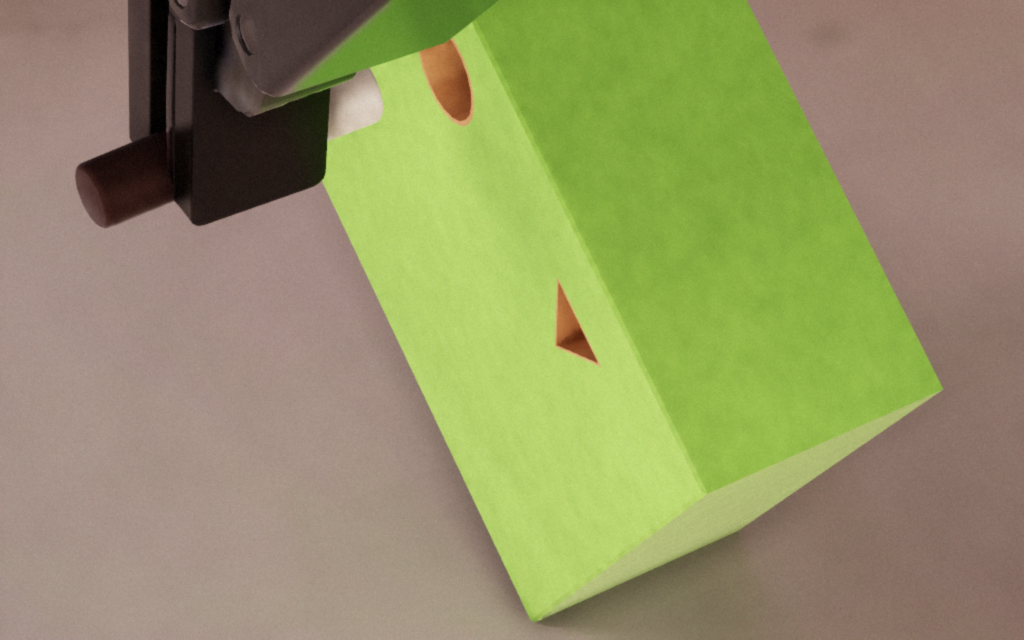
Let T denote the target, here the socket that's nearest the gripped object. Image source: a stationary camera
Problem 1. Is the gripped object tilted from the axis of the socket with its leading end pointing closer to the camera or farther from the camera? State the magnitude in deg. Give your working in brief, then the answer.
Leading end at (368, 88)
30 mm back along its center line: (181, 158)
If it were straight, that would be at (180, 157)
The difference has a component of 1.4 px closer to the camera
At about 2.01 px/mm, that's 1.4 / 2.01 = 0.7 mm
Its rear end leans asin(0.7 / 30) = 1° that way, so its leading end points farther from the camera
Final answer: farther, 1°
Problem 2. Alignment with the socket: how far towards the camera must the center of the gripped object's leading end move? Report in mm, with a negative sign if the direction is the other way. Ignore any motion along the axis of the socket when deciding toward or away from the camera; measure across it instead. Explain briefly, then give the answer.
Leading end at (368, 88), socket at (445, 71)
Gap along the axis ≈ 13.1 mm
Pushed straight in, it lands at (447, 59)
Its miss has a component of 6.2 px closer to the camera
Scale that way ≈ 2.52 px/mm
Offset = 6.2 / 2.52 = 2.5 mm
Final answer: -2.5
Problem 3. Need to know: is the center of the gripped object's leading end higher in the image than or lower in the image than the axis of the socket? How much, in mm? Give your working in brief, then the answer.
Leading end at (368, 88), socket at (445, 71)
Gap along the axis ≈ 13.1 mm
Pushed straight in, it lands at (447, 59)
Its miss has a component of 11.1 px up in the image
Scale that way ≈ 6.87 px/mm
Offset = 11.1 / 6.87 = 1.6 mm
Final answer: higher, 1.6 mm
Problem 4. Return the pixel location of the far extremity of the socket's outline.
(427, 78)
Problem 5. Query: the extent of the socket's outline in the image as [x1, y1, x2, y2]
[420, 22, 471, 121]
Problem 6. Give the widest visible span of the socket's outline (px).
105 px
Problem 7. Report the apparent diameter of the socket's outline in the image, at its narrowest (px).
38 px
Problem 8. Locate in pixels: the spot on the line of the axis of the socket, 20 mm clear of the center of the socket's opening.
(324, 116)
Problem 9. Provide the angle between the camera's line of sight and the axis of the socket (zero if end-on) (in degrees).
68°
